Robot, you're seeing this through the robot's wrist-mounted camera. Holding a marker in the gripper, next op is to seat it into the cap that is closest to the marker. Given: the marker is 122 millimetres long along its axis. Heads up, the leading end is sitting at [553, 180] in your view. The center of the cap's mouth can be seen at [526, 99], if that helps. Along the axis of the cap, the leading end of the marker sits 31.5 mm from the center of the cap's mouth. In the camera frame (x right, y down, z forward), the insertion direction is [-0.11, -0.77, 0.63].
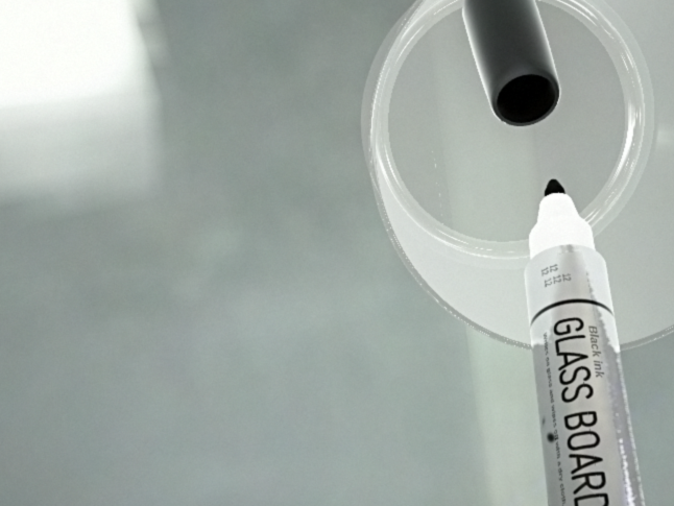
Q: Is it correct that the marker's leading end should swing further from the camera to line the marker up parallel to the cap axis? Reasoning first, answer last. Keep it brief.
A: Leading end at [553, 180]
50 mm back along its center line: [579, 382]
If it were straight, that would be at [610, 369]
The difference has a component of 5.5 px further from the camera
At about 3.3 px/mm, that's 5.5 / 3.3 = 1.7 mm
Its tail end leans asin(1.7 / 50) = 2° that way, so its leading end points nearer to the camera
Answer: Yes

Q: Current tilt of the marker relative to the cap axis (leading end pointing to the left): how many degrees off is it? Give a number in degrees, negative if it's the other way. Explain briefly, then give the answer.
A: Leading end at [553, 180]
50 mm back along its center line: [579, 382]
If it were straight, that would be at [610, 369]
The difference has a component of 33.4 px to the left
At about 5.71 px/mm, that's 33.4 / 5.71 = 5.8 mm
Its tail end leans asin(5.8 / 50) = 7° that way, so its leading end points to the right
Answer: -7

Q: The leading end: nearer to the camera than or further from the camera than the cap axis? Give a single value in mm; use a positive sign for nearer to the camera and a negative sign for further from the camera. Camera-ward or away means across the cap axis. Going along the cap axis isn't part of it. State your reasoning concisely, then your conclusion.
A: Leading end at [553, 180], cap at [526, 99]
Gap along the axis ≈ 31.5 mm
Pushed straight in, it lands at [524, 87]
Its miss has a component of 11.5 px nearer to the camera
Scale that way ≈ 3.51 px/mm
Offset = 11.5 / 3.51 = 3.3 mm
Answer: 3.3
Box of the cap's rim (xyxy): [496, 74, 555, 122]
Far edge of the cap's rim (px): [532, 121]
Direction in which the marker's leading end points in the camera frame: [-0.01, -0.81, 0.58]
